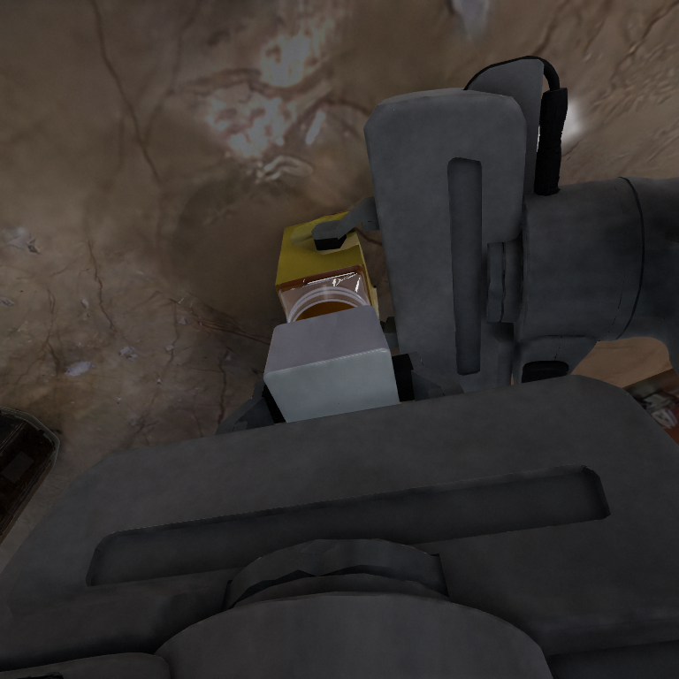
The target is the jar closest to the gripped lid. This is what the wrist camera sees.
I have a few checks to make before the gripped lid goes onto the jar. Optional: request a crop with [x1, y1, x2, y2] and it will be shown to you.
[260, 270, 430, 440]
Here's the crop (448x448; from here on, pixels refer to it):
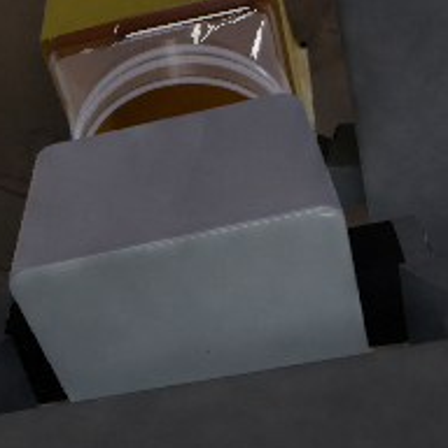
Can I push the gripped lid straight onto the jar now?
Not yet. Tilt the gripped lid's tail end 5° to the near side, pivoting on its leading end. Move the gripped lid 0.5 mm left. Then guide it straight on.
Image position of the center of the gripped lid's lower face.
[195, 217]
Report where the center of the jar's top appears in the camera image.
[189, 176]
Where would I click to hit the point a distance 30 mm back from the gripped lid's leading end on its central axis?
[206, 330]
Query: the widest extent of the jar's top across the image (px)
224 px
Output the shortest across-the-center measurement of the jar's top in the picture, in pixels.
182 px
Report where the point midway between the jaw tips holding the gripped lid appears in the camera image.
[209, 277]
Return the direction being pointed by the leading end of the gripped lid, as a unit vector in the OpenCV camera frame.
[-0.07, -0.64, 0.76]
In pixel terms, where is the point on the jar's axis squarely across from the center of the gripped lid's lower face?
[193, 219]
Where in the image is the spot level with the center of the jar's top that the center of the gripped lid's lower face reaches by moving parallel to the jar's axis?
[191, 174]
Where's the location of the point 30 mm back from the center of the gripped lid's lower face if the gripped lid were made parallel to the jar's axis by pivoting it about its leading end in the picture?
[205, 320]
